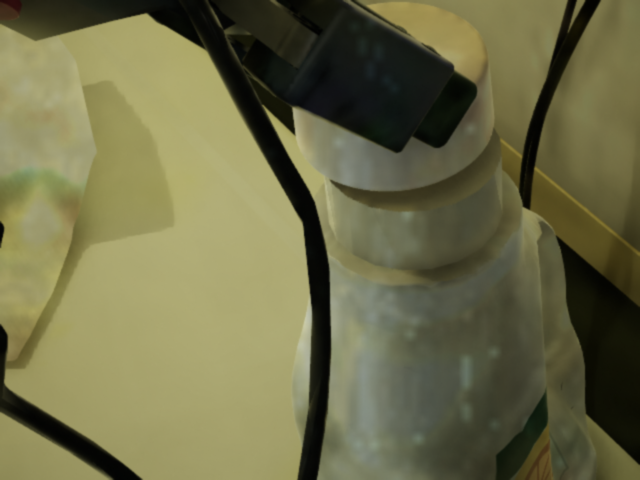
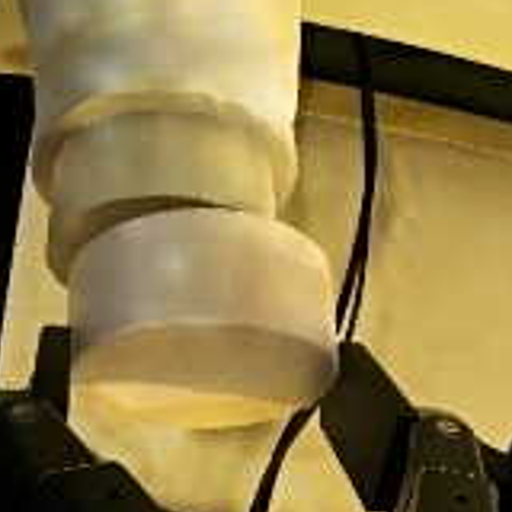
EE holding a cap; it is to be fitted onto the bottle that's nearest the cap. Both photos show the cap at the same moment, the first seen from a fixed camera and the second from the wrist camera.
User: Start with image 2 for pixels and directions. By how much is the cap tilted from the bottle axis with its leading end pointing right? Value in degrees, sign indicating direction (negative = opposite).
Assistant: -1
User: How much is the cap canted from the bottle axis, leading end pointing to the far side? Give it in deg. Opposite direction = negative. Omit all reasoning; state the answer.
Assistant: 1
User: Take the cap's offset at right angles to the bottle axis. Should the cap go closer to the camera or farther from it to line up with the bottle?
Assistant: Closer
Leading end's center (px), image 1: (394, 127)
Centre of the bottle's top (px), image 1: (411, 151)
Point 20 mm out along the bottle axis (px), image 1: (408, 100)
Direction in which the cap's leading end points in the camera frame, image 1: [0.11, 0.72, 0.68]
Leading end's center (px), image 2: (199, 281)
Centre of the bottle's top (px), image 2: (162, 263)
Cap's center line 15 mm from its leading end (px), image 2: (201, 338)
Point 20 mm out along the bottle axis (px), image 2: (160, 341)
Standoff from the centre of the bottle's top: 3.3 mm
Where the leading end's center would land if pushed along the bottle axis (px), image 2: (199, 269)
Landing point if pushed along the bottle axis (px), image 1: (395, 135)
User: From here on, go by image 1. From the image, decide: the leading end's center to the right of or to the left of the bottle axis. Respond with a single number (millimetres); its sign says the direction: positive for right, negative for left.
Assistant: -4.5
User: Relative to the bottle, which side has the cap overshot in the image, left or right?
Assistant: Left
